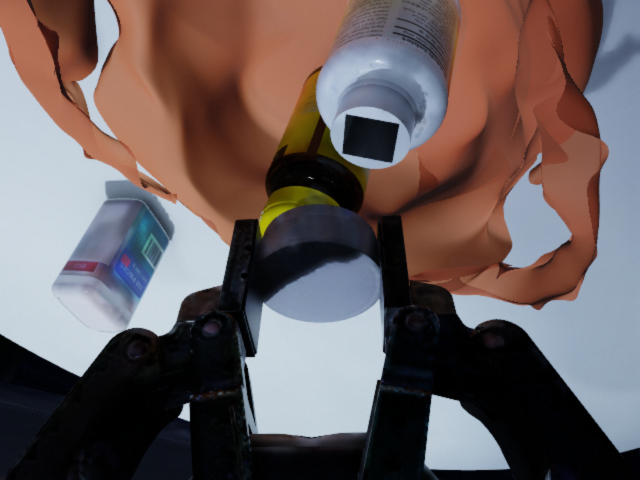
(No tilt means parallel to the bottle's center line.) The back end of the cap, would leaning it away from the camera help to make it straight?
Yes

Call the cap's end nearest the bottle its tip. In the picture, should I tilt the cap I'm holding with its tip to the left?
No

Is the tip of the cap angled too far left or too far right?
Too far left

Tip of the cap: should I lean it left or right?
Right.

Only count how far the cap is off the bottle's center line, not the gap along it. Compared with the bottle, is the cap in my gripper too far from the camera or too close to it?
It's too close to the camera.

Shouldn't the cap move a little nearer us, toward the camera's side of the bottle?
No

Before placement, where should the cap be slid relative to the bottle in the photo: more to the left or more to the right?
It should be slid more to the right.

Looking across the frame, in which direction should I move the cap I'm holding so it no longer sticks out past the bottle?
To the right.
